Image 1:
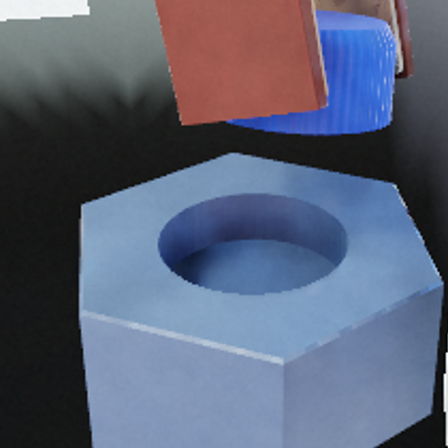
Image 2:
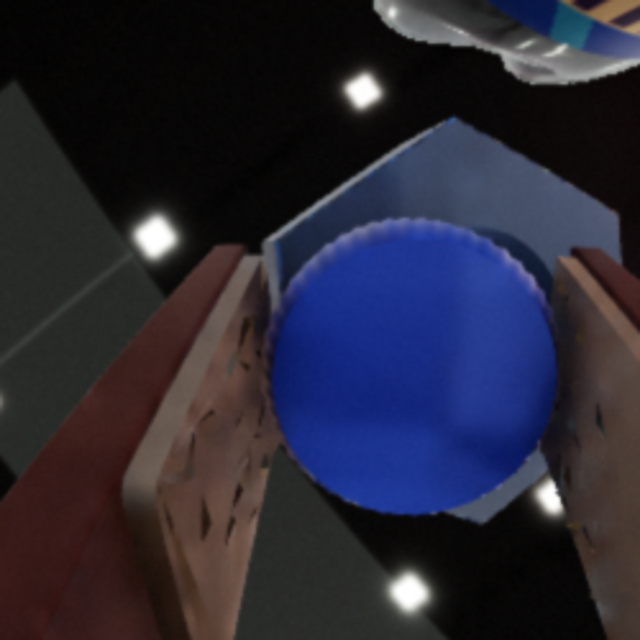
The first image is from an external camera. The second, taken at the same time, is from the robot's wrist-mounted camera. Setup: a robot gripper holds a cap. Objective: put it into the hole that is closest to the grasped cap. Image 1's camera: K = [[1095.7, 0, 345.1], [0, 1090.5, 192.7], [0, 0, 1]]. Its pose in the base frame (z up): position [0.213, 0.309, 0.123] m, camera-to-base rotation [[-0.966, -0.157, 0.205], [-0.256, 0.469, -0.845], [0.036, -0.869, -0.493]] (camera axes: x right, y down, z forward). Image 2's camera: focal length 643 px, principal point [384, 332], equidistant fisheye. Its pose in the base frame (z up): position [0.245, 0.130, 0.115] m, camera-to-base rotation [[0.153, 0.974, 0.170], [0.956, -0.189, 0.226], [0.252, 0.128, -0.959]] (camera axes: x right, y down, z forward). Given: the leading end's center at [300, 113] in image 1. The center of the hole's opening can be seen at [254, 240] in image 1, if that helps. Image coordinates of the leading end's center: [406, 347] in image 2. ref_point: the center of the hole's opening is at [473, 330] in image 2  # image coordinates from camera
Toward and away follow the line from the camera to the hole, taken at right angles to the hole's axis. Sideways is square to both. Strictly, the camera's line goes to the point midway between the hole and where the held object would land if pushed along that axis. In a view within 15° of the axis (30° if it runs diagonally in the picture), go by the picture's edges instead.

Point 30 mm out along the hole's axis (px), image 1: [253, 72]
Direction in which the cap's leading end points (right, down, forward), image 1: [-0.07, 0.96, 0.27]
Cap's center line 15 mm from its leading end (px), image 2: [415, 382]
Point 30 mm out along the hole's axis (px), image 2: [579, 365]
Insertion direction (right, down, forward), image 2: [-0.25, -0.13, 0.96]
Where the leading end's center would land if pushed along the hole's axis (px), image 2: [373, 329]
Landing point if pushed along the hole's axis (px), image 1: [298, 199]
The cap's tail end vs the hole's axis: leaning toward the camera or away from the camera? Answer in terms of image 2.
Toward
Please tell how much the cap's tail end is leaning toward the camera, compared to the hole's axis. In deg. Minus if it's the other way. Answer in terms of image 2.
+10.8
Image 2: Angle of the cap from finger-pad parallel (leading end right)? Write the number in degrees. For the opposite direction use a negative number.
-0.5
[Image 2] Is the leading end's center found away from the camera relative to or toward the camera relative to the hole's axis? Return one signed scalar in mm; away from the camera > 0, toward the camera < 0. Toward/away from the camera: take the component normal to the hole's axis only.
-14.5
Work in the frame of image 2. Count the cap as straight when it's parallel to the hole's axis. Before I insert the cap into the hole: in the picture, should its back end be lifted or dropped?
Lifted
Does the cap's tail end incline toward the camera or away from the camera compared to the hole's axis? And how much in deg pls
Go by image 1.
Away, 13.6°
